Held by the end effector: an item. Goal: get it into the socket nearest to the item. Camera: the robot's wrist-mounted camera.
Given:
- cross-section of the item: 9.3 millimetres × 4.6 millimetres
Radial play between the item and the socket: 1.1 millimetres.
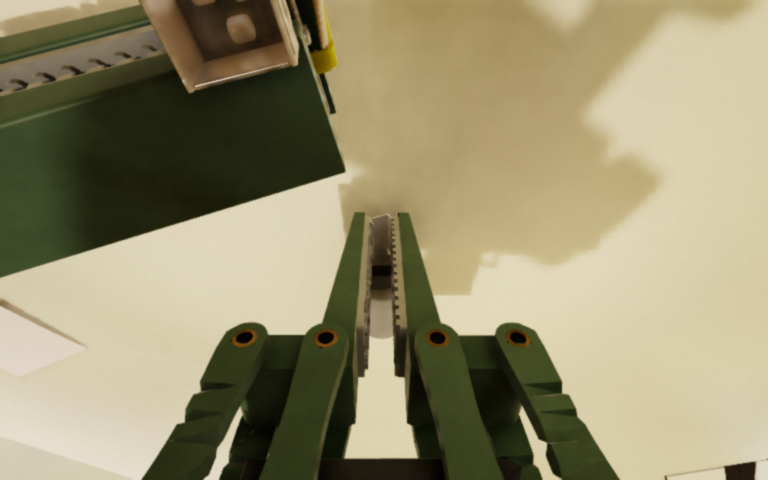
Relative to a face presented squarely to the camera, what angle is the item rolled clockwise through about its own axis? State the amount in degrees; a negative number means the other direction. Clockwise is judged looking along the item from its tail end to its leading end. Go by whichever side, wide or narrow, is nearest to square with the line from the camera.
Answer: -23
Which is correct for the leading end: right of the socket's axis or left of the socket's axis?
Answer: right
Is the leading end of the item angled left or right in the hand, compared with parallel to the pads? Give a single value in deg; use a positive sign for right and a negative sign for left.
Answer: 0
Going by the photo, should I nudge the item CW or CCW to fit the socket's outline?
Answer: Nudge it 24° CW.
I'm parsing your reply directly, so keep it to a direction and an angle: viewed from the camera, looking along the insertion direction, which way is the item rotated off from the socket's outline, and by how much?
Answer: counterclockwise 24°
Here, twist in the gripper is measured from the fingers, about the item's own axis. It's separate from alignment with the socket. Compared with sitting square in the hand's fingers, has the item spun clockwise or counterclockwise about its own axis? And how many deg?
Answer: counterclockwise, 23°
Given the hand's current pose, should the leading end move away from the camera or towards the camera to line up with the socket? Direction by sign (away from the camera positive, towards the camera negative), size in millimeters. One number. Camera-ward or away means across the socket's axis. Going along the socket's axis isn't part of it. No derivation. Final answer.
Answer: -8.2
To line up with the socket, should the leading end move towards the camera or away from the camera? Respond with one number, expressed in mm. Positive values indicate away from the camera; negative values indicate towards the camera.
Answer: -8.2
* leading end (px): x=380, y=253
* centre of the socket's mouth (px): x=379, y=270
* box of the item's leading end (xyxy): [369, 247, 391, 258]
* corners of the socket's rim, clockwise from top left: x=367, y=265, x=392, y=265, x=392, y=276, x=366, y=276
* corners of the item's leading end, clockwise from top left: x=369, y=252, x=387, y=247, x=391, y=253, x=373, y=258
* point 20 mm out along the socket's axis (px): x=378, y=237
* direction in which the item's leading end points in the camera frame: [-0.01, 0.77, 0.63]
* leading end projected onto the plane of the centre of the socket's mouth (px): x=380, y=258
